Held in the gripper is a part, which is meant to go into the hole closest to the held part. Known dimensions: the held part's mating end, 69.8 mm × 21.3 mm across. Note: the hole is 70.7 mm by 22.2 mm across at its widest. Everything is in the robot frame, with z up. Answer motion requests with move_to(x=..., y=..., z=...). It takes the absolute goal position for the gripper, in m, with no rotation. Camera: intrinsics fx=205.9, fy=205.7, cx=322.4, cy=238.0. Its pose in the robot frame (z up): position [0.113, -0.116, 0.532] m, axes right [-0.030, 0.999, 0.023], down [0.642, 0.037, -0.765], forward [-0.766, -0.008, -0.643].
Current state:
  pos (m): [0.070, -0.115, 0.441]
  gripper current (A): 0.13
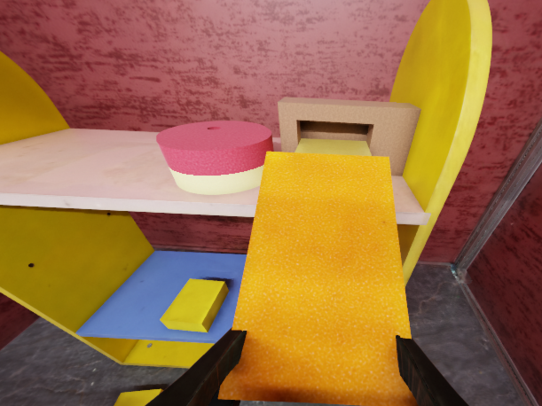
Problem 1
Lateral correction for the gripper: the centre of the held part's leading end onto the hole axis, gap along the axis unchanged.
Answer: move_to(x=0.070, y=-0.109, z=0.439)
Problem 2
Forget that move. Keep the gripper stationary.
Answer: move_to(x=0.070, y=-0.115, z=0.441)
